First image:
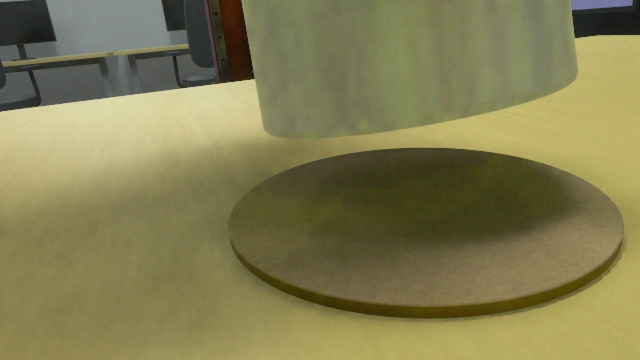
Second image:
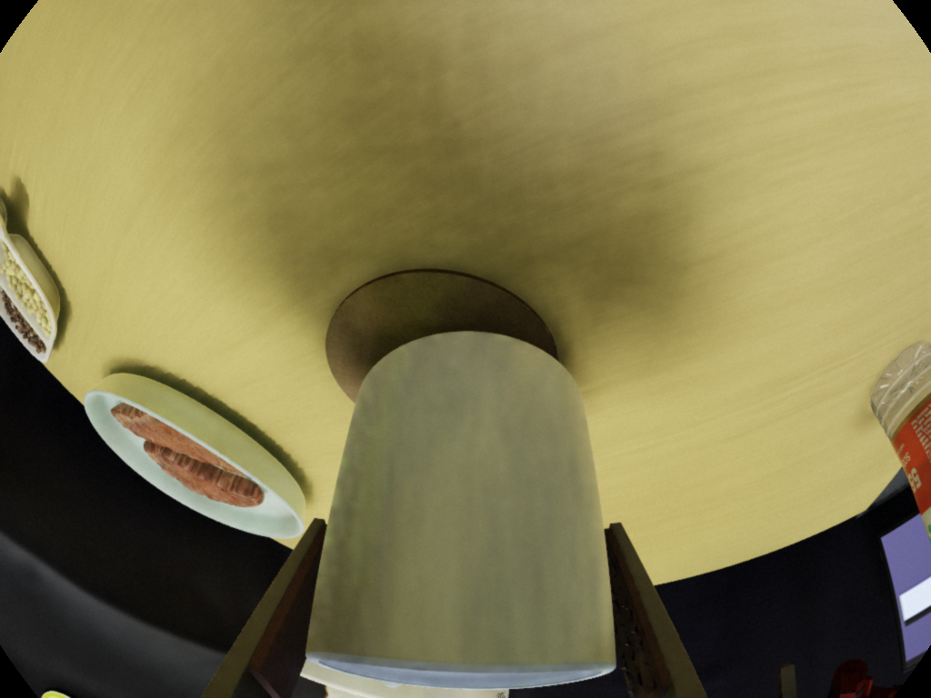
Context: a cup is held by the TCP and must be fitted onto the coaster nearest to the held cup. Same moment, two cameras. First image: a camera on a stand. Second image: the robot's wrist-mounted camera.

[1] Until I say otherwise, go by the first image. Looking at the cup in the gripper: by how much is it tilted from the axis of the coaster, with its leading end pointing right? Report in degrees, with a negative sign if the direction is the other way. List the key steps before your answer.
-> Leading end at x=408, y=103
20 mm back along its center line: x=398, y=33
If it were straight, that would be at x=407, y=32
The difference has a component of 8.8 px left
At about 3.65 px/mm, that's 8.8 / 3.65 = 2.4 mm
Its tail end leans asin(2.4 / 20) = 7° that way, so its leading end points right
So: 7
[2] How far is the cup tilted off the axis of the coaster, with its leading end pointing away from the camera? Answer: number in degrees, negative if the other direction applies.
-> -3
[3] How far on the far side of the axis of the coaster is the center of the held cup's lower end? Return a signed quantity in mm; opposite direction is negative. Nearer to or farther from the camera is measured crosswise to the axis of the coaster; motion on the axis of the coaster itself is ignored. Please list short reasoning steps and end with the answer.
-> The first image: leading end at x=408, y=103, coaster at x=408, y=196
The second image: leading end at x=469, y=423, coaster at x=438, y=375
Let g be the gap along the axis, d the offset away from the first image's camera, and s the offset to the right in the first image
s ≈ 0.7 mm
In the first image it looks 27.2 mm out along the axis: 0.93 g + 0.38 d = 27.2
In the second image it looks 14.9 mm across the axis (right is positive): 0.98 d + 0.18 s = 14.9
Solving: g = 23.1 mm, d = 15.1 mm
So: 15.1
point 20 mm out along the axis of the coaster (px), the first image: x=406, y=126
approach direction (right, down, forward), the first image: [0.09, 0.94, 0.33]
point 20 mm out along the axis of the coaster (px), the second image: x=431, y=413
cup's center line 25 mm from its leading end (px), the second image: x=467, y=478
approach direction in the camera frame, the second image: [0.09, -0.68, 0.73]
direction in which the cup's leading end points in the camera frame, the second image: [0.03, -0.59, 0.81]
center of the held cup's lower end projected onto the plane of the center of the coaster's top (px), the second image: x=474, y=378
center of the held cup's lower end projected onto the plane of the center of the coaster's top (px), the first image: x=410, y=178
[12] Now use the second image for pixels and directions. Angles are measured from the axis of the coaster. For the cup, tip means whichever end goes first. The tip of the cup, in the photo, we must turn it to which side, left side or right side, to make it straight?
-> right
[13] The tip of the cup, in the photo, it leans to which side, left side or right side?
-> left
